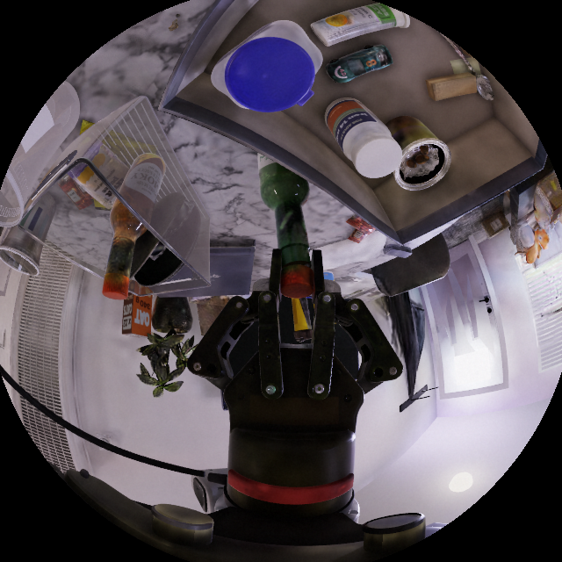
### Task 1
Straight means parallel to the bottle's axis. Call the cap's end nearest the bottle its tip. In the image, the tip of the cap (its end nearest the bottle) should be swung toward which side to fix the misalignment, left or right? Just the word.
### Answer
left
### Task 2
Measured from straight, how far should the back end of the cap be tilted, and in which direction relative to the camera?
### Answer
9.7°, away from the camera
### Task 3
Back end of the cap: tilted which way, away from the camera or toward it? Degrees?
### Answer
Toward the camera, 9.7°
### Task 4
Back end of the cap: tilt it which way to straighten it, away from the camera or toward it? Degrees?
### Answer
Away from the camera, 9.7°
